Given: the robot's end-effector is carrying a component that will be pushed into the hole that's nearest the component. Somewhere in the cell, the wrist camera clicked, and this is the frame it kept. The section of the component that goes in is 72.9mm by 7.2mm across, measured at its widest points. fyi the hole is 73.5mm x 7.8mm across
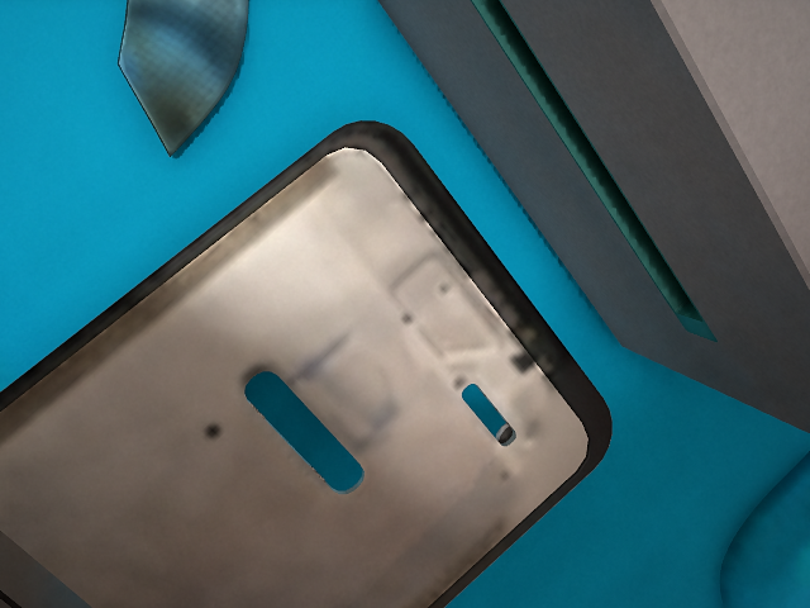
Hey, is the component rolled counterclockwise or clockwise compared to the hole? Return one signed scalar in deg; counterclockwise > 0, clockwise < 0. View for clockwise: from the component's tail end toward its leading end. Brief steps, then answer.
Across its leading end, its midline runs from (390, 121) to (608, 413)
Matched to the hole, that would run from (395, 119) to (599, 408)
So it's rolled about 5° counterclockwise
Answer: 5
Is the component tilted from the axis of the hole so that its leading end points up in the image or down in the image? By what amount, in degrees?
0°
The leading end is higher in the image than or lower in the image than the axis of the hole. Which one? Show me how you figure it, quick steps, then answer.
Leading end at (507, 277), hole at (584, 154)
Gap along the axis ≈ 21.3 mm
Pushed straight in, it lands at (598, 195)
Its miss has a component of 40.1 px down in the image
Scale that way ≈ 6.03 px/mm
Offset = 40.1 / 6.03 = 6.7 mm
Answer: lower
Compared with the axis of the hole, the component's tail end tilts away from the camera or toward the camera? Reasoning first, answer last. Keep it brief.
If it were straight, the component would be seen about 78° from end-on
It's seen about 74° from end-on
Its tail end leans 78 - 74 = 4° toward the camera, so its leading end points away from the camera
Answer: toward
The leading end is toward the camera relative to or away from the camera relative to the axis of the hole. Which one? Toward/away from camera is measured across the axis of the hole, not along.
away
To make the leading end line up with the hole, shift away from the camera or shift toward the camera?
toward
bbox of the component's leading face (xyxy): [385, 117, 619, 418]
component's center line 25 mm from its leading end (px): (396, 375)
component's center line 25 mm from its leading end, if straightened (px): (396, 376)
